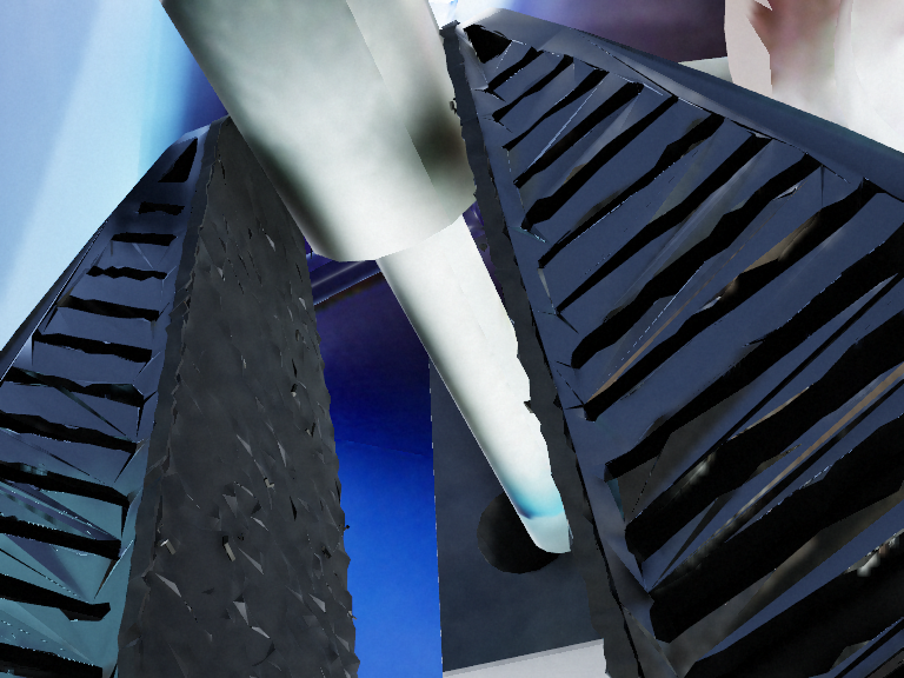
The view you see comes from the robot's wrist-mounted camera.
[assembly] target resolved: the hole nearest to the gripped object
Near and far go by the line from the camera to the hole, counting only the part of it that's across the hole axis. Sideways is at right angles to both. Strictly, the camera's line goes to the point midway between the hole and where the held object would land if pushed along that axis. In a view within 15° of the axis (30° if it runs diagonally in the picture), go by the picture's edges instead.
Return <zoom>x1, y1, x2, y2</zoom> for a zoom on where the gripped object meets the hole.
<zoom>460, 328, 810, 678</zoom>
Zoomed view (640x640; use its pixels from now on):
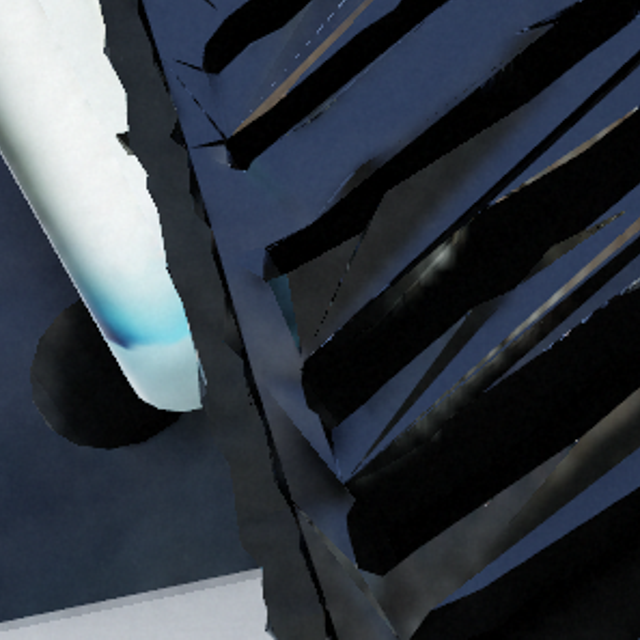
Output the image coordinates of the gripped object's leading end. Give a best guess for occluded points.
(188, 355)
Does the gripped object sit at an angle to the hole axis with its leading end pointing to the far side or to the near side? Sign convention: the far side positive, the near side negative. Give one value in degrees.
-4
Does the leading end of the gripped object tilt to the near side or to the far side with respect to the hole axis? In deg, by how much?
4 degrees to the near side
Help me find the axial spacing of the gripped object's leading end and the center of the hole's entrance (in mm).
2.7
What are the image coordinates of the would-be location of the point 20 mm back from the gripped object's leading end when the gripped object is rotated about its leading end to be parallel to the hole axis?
(98, 194)
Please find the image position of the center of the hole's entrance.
(116, 364)
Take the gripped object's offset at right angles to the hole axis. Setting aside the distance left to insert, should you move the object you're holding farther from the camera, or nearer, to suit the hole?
Farther
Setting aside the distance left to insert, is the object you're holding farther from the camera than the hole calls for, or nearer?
Nearer
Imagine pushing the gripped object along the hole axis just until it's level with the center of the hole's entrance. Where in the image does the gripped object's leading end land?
(198, 373)
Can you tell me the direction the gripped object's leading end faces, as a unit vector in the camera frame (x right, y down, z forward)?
[0.36, 0.69, 0.63]
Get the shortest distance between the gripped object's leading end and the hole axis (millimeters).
6.2
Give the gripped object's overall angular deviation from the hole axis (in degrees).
5
